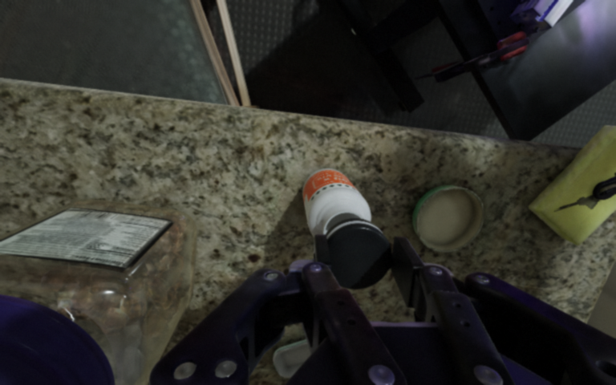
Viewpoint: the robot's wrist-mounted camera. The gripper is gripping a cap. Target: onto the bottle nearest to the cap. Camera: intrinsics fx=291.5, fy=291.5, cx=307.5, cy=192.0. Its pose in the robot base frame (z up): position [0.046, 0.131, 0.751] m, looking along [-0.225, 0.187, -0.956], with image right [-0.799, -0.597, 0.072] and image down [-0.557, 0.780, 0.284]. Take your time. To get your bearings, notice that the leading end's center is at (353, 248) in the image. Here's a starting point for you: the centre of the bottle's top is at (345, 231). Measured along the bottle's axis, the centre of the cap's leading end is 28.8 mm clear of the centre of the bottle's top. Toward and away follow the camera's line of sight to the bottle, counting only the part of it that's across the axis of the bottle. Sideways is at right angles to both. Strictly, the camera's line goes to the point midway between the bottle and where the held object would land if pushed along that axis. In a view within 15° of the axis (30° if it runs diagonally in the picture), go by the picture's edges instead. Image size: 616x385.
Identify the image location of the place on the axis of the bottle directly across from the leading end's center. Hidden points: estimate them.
(354, 251)
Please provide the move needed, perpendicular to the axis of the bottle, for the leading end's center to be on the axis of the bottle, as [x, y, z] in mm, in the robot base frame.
[-1.7, 0.7, 0.0]
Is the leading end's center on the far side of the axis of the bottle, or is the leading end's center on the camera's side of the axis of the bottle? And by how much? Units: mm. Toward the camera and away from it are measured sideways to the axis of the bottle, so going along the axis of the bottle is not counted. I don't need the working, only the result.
1.9 mm to the camera's side
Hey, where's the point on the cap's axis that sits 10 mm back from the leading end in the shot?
(356, 256)
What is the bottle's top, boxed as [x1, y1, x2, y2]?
[323, 211, 367, 252]
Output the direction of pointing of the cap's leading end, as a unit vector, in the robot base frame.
[-0.07, 0.02, -1.00]
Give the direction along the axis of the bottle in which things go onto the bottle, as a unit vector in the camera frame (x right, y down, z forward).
[-0.07, -0.28, 0.96]
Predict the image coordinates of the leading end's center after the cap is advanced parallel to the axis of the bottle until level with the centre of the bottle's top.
(344, 229)
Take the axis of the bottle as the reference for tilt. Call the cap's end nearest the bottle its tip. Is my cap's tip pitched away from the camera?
Yes.
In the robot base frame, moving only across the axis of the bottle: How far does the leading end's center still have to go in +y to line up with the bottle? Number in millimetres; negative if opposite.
0.7
